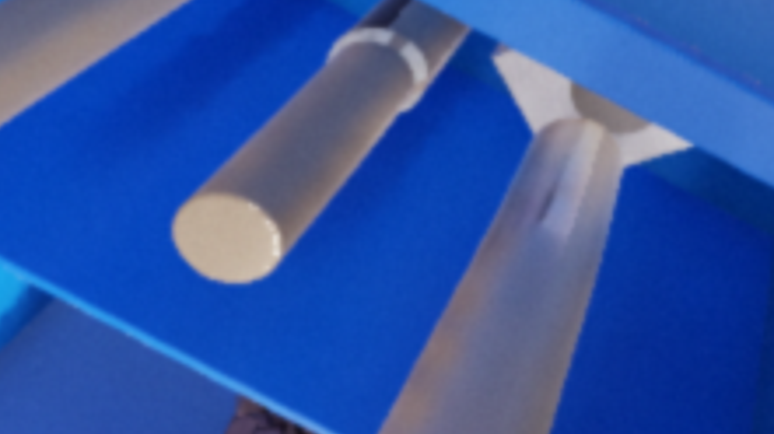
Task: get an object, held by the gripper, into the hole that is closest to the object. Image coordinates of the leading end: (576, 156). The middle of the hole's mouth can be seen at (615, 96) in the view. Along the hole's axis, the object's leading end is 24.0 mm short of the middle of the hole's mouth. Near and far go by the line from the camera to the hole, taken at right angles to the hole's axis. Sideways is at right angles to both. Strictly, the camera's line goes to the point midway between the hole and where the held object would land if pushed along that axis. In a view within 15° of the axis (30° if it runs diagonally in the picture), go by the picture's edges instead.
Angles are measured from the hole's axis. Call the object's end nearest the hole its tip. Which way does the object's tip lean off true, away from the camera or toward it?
Away
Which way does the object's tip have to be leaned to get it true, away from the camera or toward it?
Toward
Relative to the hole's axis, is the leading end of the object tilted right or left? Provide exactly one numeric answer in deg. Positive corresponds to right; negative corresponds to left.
-1
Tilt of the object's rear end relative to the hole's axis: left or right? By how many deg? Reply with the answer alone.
Right, 1 deg
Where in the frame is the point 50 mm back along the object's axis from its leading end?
(521, 296)
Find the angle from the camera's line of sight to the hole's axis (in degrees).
33 deg
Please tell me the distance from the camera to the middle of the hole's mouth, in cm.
22.4 cm
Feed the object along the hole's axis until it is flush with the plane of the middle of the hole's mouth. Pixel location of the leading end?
(605, 94)
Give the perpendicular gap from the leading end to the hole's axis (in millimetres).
2.4 mm
